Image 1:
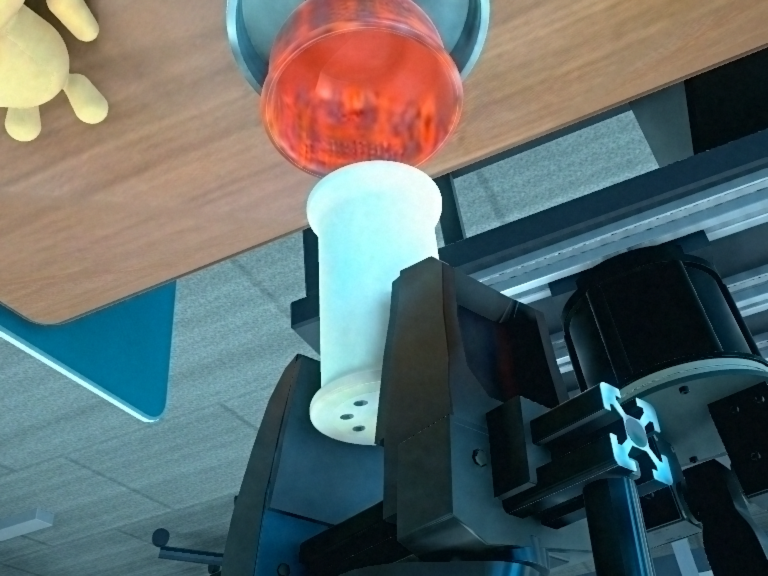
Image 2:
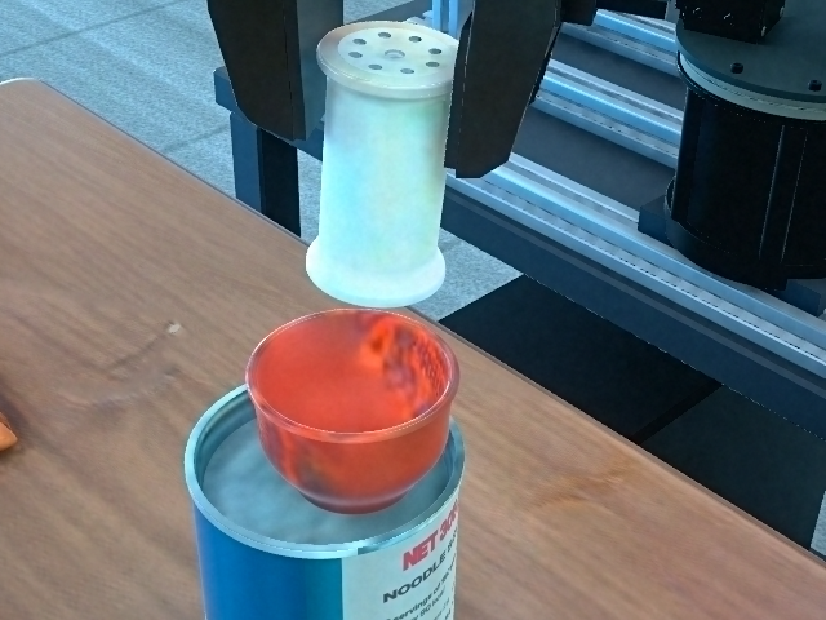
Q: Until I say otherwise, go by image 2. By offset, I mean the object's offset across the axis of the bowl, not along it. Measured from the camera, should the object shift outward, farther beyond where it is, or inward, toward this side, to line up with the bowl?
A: Inward
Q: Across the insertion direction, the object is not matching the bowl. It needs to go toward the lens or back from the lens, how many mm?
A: Toward the lens, 1.6 mm.
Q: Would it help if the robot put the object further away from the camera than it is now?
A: No
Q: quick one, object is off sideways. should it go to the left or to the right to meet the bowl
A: to the left
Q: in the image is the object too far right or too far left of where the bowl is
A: too far right
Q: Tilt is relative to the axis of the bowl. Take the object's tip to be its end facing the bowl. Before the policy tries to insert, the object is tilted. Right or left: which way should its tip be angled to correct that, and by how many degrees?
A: Right, 4 degrees
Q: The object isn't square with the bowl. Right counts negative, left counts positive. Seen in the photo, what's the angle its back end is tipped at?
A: -4°
